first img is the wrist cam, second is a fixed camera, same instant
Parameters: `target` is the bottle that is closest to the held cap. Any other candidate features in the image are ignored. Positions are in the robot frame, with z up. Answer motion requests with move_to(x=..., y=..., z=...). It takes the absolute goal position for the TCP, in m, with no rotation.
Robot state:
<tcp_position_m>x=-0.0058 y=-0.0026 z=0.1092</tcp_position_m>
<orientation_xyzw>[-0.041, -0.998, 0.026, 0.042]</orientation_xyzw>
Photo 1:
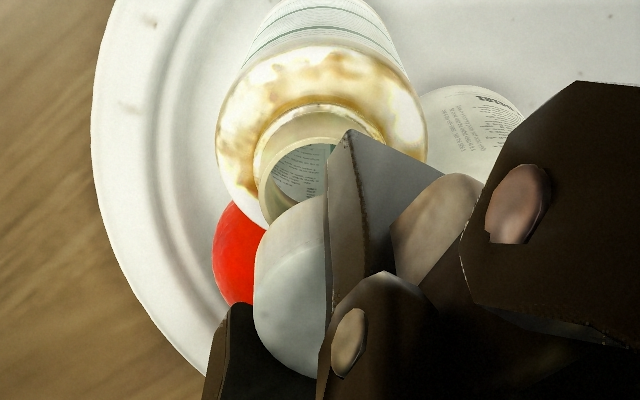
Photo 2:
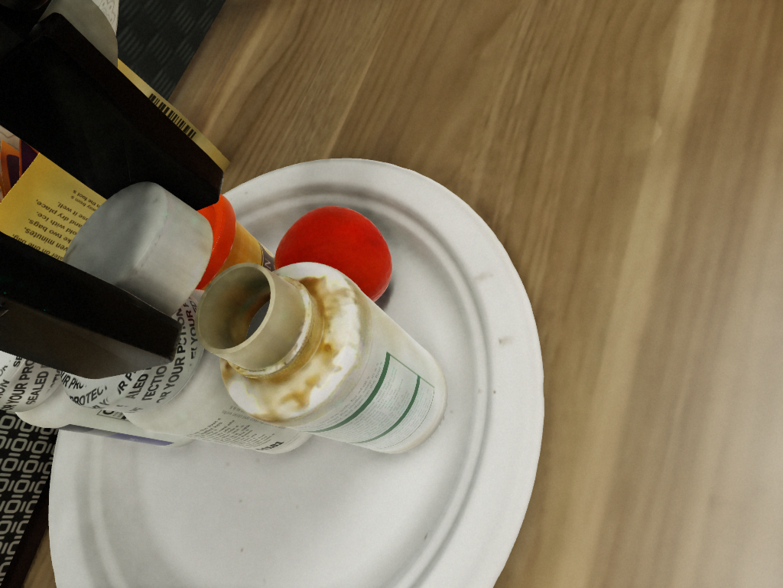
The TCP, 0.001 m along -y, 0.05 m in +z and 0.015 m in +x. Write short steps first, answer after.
Now at x=-0.0058 y=-0.0026 z=0.1092
Move by x=0.0150 y=-0.0010 z=0.0500
x: -0.0058 + 0.0150 = 0.0092
y: -0.0026 - 0.0010 = -0.0036
z: 0.1092 + 0.0500 = 0.1592
Answer: move_to(x=0.0092, y=-0.0036, z=0.1592)
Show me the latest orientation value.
[-0.041, -0.998, 0.026, 0.042]
